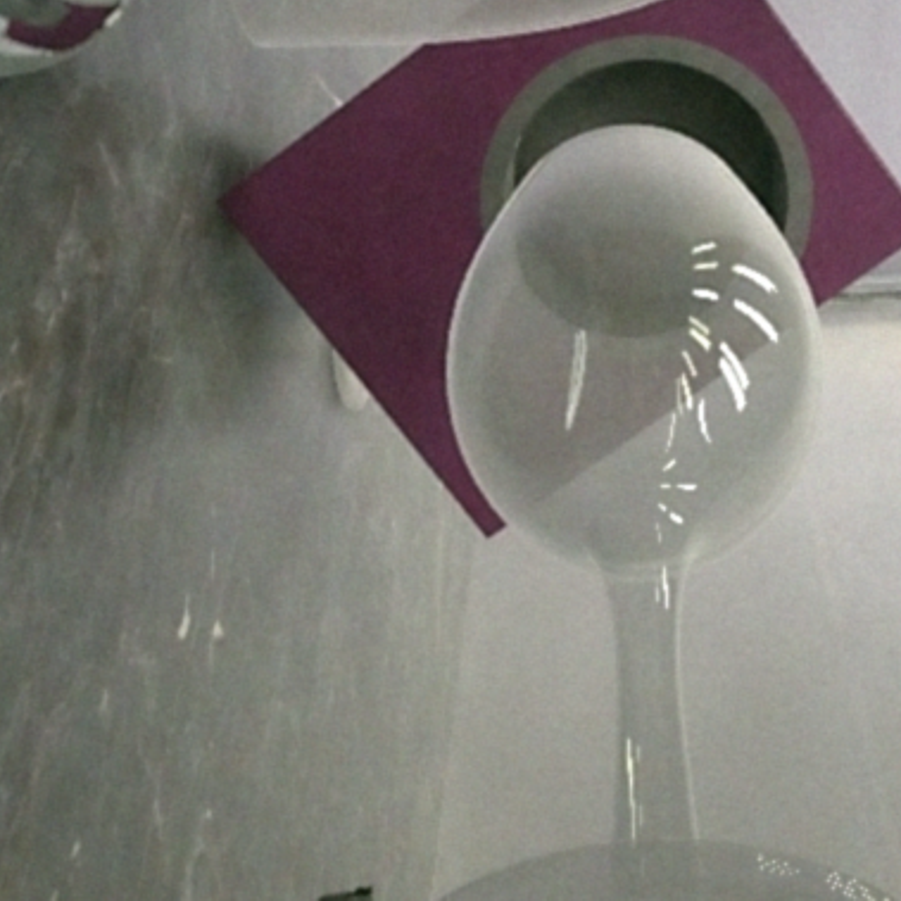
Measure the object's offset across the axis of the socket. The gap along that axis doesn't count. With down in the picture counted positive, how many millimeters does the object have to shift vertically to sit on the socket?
-3.9 mm
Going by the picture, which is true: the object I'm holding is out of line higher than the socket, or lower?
lower
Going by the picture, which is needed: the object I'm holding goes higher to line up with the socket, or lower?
higher
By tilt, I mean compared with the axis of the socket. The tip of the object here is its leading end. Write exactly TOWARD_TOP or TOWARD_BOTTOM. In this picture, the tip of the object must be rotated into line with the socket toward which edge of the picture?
TOWARD_BOTTOM
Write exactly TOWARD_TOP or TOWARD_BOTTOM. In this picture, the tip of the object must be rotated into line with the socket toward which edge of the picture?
TOWARD_BOTTOM
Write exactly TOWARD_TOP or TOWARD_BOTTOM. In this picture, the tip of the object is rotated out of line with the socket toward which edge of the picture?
TOWARD_TOP
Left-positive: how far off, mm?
4.6 mm
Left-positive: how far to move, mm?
-4.6 mm
